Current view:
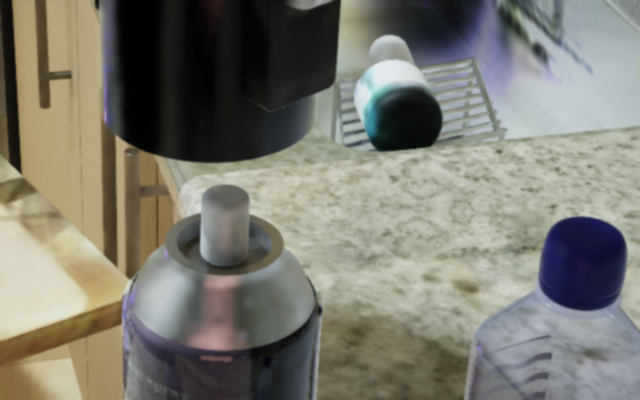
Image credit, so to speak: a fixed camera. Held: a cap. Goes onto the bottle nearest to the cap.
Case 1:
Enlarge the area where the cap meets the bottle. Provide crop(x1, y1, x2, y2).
crop(50, 0, 340, 290)
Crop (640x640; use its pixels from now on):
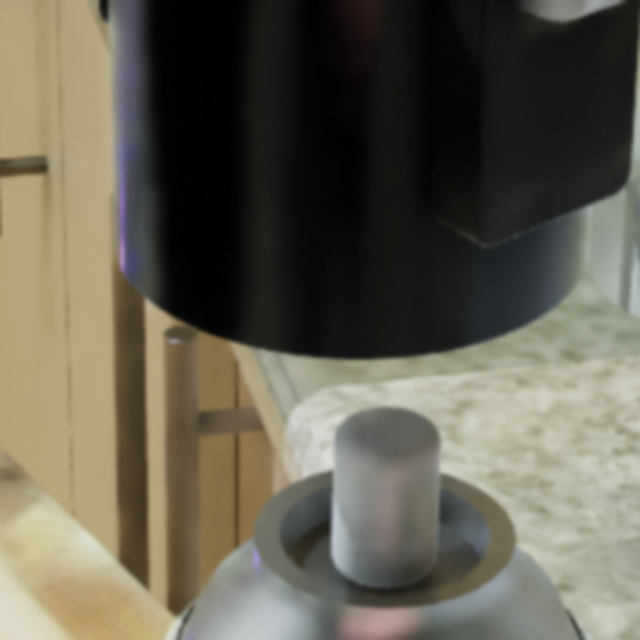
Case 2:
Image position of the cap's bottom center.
(353, 239)
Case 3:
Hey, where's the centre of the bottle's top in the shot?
(387, 429)
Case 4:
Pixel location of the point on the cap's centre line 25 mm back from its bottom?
(356, 30)
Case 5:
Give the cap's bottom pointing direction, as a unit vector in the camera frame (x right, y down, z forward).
[-0.05, 0.85, 0.53]
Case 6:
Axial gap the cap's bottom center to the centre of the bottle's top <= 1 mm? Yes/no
No
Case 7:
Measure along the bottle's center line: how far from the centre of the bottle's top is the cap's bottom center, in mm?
22 mm
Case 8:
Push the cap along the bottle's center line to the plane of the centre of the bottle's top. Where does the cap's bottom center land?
(349, 414)
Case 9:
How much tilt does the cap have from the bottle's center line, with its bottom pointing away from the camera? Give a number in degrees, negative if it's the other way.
1
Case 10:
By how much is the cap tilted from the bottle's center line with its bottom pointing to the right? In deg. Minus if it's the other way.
0
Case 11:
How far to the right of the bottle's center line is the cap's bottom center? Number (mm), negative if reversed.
-4
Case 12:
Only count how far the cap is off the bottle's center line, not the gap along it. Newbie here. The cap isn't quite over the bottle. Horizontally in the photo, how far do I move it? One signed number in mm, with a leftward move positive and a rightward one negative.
-4 mm
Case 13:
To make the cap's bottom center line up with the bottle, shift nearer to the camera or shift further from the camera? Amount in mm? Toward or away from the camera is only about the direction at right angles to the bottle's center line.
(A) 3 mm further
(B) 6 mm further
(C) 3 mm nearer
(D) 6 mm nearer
C
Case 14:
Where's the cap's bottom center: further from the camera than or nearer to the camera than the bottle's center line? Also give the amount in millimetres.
Further, 3 mm
